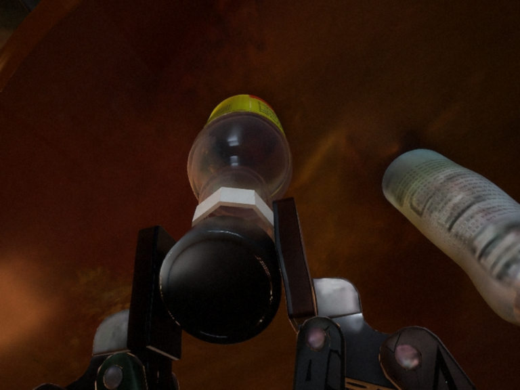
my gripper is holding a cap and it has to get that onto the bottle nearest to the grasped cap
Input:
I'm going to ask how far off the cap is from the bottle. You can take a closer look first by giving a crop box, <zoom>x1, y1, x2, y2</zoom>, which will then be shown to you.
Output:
<zoom>170, 150, 350, 330</zoom>
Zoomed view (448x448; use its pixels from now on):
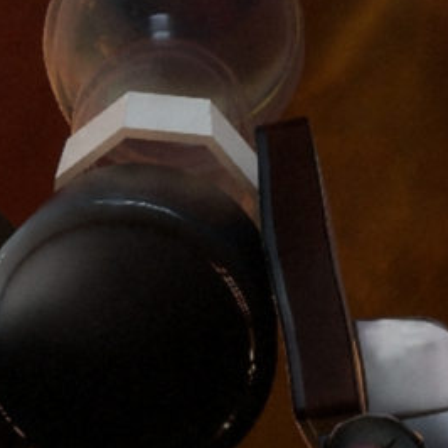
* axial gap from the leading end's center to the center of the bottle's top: 0.5 cm
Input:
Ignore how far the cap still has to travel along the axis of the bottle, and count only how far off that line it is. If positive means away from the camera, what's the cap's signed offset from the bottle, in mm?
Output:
+7 mm
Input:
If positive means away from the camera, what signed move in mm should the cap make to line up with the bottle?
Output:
-7 mm
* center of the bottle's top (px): (155, 227)
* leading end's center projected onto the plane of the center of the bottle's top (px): (146, 271)
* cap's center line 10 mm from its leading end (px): (132, 321)
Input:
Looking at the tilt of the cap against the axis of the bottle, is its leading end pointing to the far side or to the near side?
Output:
far side
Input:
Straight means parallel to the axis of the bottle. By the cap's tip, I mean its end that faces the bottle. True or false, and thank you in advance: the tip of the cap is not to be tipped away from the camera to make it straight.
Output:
True
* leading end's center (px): (144, 289)
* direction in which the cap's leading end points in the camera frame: [0.07, -0.20, 0.98]
